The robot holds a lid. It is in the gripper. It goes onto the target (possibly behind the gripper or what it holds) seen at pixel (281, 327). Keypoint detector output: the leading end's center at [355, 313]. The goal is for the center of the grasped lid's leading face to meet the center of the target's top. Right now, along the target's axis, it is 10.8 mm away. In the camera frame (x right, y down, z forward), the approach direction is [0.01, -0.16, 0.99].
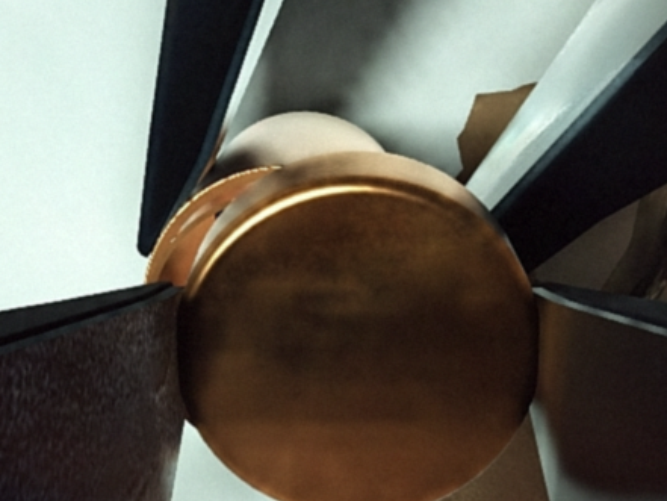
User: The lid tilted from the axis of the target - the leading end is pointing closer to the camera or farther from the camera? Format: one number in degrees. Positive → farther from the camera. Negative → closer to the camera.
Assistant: -5
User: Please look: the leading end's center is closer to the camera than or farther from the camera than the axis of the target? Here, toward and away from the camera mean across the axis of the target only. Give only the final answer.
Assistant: closer
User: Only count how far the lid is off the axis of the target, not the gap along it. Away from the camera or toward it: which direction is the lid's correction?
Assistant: Away from the camera.
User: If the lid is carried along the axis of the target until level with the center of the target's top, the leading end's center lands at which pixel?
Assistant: [355, 283]
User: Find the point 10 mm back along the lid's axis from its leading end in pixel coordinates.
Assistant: [357, 356]
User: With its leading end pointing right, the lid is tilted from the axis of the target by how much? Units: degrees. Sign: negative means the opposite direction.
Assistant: -1
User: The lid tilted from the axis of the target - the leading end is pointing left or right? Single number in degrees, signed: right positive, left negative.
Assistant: -1
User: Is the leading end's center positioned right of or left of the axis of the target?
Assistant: right
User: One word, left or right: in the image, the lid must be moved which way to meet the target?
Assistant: left
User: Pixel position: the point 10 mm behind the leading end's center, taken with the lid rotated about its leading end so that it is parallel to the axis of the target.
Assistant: [356, 347]
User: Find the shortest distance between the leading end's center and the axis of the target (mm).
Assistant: 10 mm
